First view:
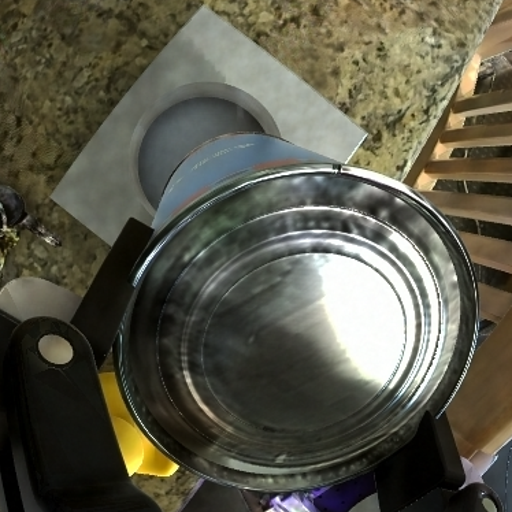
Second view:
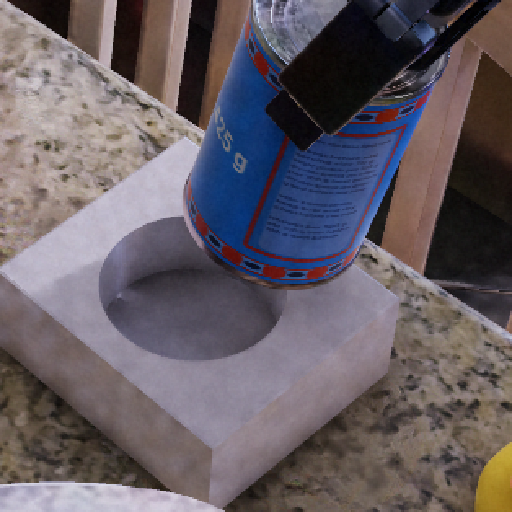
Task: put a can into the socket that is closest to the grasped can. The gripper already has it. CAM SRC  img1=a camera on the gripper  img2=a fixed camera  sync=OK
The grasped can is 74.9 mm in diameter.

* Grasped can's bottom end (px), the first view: (247, 221)
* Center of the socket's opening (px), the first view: (206, 158)
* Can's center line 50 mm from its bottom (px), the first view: (264, 259)
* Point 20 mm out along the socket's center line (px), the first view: (207, 154)
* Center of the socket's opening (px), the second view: (192, 286)
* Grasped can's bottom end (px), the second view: (273, 215)
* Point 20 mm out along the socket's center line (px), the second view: (194, 254)
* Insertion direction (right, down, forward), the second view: [-0.03, 0.62, 0.78]
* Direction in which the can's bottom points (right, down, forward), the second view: [-0.22, 0.59, 0.78]
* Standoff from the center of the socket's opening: 30.3 mm
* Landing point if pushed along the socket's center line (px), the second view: (268, 264)
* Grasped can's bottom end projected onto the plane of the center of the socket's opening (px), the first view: (240, 218)
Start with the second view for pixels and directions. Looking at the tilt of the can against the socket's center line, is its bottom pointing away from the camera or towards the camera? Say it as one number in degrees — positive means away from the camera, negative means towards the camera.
0.5
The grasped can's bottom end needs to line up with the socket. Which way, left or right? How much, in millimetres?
Left, 29.8 mm
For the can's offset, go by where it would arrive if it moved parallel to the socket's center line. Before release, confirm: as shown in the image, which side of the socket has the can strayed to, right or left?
Right
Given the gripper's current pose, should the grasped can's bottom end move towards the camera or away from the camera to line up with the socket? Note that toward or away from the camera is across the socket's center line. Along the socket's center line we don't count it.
Towards
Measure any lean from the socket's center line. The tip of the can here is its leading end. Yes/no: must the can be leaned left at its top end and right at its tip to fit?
yes
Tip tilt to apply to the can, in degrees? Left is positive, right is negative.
-11.0°
